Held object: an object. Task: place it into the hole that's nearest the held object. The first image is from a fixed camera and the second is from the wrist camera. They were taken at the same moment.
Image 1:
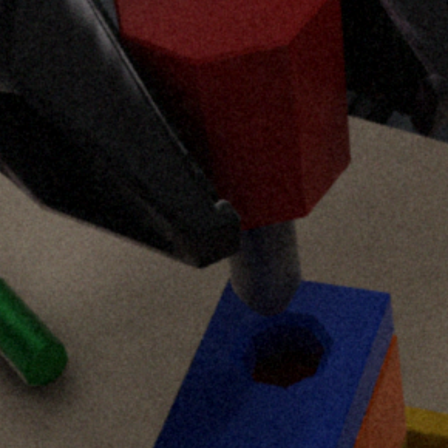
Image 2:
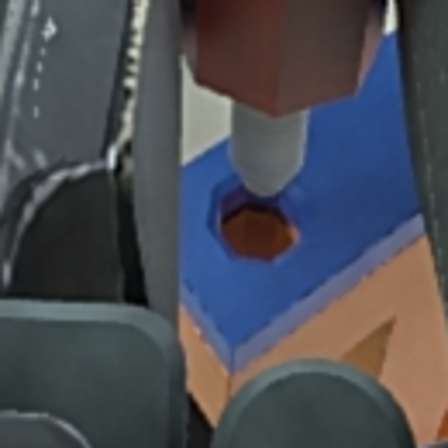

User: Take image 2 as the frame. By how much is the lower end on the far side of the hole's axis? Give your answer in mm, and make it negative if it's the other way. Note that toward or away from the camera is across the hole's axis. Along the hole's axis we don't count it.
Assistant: 0
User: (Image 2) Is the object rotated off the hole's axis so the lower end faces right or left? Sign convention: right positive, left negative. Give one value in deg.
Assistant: 0
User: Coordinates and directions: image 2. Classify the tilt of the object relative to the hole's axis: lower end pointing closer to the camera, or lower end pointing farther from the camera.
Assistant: closer
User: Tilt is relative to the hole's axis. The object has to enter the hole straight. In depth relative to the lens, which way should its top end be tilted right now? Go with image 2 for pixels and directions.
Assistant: Toward the lens
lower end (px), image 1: (269, 301)
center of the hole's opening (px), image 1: (281, 348)
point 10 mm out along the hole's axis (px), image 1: (268, 286)
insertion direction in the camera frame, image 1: [0.23, 0.65, 0.72]
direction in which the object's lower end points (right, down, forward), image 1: [0.20, 0.59, 0.78]
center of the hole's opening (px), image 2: (259, 215)
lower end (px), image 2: (264, 177)
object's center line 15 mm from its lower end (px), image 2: (272, 78)
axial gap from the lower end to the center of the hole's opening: 8 mm
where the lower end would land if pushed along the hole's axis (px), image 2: (260, 216)
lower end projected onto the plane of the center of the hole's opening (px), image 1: (279, 349)
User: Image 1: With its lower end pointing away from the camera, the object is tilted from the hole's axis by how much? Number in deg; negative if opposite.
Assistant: 5
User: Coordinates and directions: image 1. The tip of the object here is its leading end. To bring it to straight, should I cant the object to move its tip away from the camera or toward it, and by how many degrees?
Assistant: Tip toward the camera, 5°
